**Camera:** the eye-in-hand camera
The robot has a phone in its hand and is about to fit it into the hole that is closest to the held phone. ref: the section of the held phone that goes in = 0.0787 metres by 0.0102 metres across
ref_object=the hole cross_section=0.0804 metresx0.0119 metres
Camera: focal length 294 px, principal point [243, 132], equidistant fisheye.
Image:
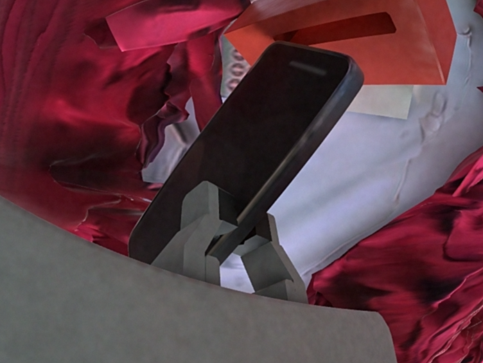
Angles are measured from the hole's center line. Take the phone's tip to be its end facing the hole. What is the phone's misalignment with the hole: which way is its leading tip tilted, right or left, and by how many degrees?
Right, 2 degrees
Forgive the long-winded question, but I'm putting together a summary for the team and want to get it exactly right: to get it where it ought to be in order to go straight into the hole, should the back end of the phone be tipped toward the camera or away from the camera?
Toward
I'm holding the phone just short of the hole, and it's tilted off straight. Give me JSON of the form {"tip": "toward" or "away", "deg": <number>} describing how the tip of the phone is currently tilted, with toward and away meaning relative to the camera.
{"tip": "toward", "deg": 21}
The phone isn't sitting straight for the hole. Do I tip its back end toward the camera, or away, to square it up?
Toward
